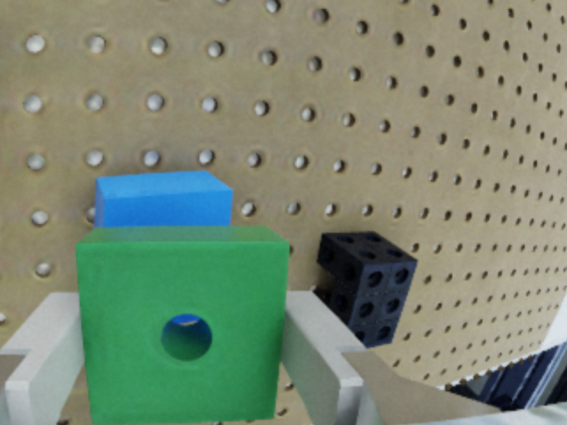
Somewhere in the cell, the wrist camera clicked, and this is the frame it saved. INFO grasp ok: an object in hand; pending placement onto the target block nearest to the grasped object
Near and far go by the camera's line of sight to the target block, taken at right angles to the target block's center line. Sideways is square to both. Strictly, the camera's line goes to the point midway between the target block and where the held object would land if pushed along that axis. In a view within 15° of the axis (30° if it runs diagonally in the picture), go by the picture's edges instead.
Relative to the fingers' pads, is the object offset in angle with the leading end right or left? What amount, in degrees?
0°
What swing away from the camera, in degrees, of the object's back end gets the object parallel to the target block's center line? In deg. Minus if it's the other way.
19
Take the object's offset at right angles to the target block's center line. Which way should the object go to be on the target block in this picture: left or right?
right
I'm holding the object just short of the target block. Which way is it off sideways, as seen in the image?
Left.
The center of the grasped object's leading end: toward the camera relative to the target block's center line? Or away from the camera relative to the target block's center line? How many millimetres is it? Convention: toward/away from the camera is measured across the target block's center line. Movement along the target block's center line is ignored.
Away, 4 mm
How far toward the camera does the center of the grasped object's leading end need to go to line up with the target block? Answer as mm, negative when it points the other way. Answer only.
4
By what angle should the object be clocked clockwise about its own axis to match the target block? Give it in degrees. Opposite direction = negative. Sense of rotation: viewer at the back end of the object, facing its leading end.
0
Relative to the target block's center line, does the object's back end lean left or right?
Left
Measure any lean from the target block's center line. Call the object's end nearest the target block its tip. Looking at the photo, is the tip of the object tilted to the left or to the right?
To the right.
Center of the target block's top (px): (164, 266)
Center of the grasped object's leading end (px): (182, 307)
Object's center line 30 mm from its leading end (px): (183, 340)
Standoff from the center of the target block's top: 25 mm
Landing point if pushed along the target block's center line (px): (164, 276)
